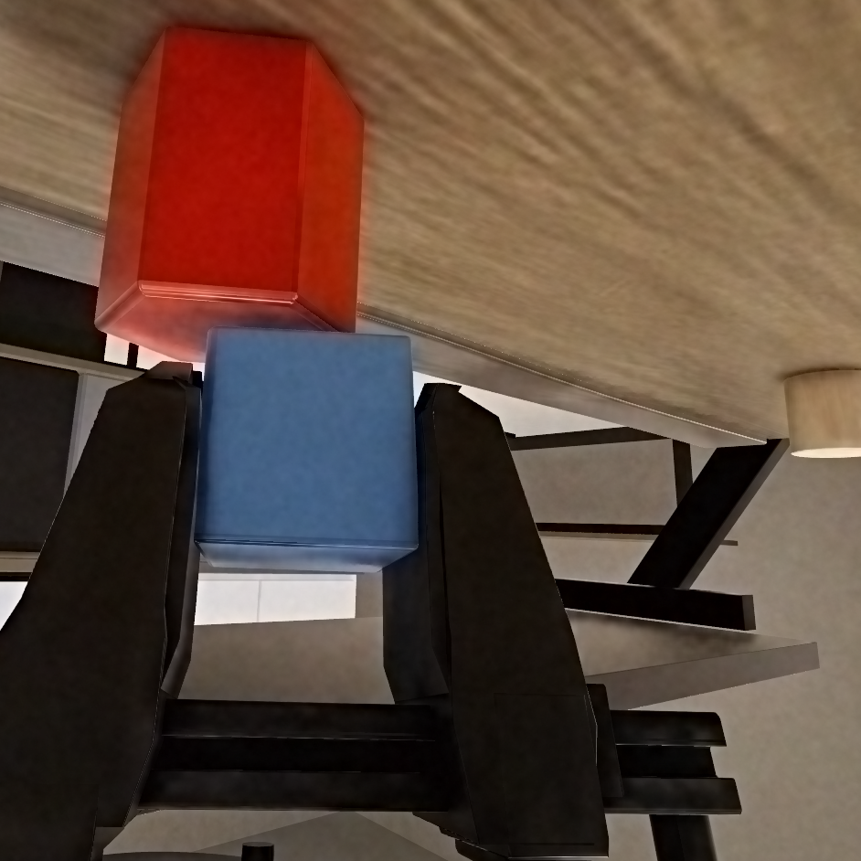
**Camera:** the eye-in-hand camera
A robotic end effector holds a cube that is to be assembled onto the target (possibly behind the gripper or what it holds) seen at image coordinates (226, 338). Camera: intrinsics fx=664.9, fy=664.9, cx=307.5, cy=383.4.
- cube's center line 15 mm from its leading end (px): (300, 463)
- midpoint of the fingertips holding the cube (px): (305, 413)
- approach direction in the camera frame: [0.05, -0.97, 0.22]
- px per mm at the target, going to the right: 6.2
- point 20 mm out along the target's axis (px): (216, 462)
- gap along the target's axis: 5.2 mm
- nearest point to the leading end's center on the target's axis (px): (224, 369)
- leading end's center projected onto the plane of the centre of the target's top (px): (305, 338)
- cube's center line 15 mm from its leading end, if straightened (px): (299, 466)

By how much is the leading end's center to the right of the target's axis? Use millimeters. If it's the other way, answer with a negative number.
12.6

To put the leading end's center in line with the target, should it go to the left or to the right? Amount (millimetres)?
left, 12.6 mm

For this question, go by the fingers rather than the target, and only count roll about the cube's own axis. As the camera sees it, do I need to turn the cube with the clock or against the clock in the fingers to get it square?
with

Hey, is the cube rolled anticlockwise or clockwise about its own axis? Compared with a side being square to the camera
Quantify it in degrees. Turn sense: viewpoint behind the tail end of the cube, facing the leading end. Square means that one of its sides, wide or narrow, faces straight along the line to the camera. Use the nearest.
clockwise, 3 deg

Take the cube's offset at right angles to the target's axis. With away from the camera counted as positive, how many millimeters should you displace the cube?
3.0 mm

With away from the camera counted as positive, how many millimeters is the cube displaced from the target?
-3.0 mm

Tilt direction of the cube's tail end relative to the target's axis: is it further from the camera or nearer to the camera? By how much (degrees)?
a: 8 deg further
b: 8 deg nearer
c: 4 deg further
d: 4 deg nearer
b

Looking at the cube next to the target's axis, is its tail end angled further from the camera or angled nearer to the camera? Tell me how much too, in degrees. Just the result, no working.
nearer, 8 deg
